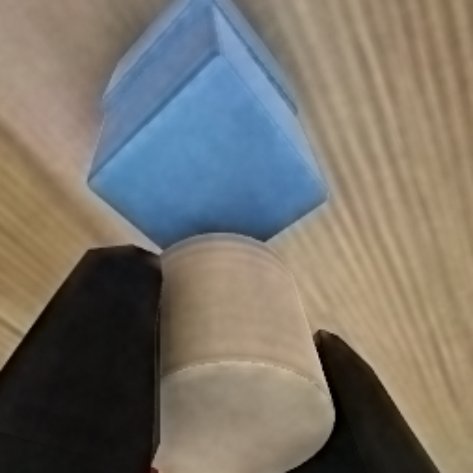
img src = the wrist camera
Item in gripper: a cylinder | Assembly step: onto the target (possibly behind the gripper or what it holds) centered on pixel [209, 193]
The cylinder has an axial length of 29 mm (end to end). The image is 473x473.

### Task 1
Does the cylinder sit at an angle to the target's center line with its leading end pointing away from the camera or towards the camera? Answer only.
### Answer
away
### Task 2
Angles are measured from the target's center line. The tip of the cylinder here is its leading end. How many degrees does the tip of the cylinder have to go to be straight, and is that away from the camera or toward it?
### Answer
5°, toward the camera
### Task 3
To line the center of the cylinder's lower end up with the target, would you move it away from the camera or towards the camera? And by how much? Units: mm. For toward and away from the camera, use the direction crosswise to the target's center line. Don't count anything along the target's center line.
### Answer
20 mm towards
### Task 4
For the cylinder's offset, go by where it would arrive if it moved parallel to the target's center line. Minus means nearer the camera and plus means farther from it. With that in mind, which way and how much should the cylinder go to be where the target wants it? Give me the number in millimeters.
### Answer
-20 mm
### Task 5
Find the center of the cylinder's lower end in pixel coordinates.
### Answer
(216, 297)
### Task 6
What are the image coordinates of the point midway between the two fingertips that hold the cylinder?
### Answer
(211, 334)
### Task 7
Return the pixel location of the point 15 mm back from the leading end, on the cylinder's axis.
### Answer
(221, 356)
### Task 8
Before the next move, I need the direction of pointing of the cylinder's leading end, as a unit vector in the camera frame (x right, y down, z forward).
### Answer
[0.01, -0.66, 0.76]
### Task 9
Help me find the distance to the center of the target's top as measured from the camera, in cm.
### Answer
7.4 cm
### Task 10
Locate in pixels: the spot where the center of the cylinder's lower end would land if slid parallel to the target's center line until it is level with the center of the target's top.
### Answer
(215, 283)
